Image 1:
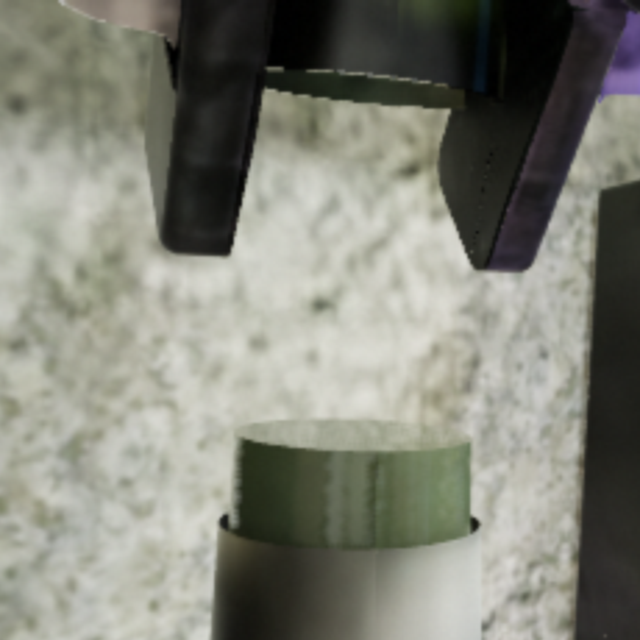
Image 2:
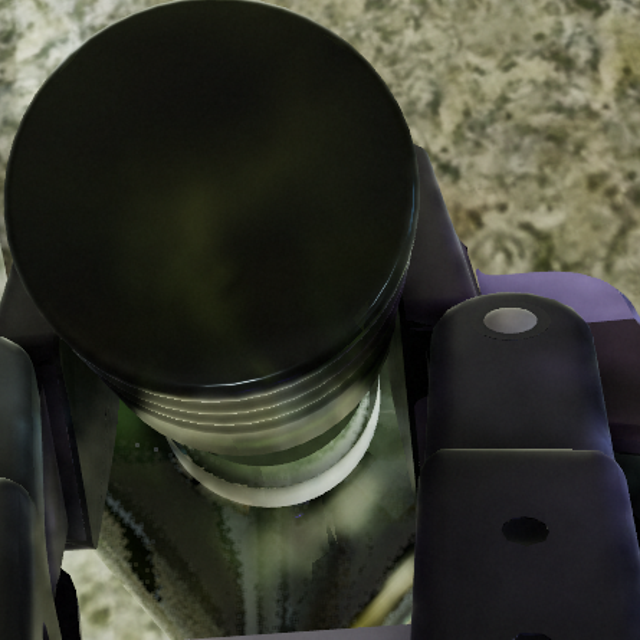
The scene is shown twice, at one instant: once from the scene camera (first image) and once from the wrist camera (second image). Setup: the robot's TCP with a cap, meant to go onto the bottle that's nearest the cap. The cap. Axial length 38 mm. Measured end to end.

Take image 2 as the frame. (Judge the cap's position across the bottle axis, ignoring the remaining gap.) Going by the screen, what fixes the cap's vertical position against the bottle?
Bring it higher
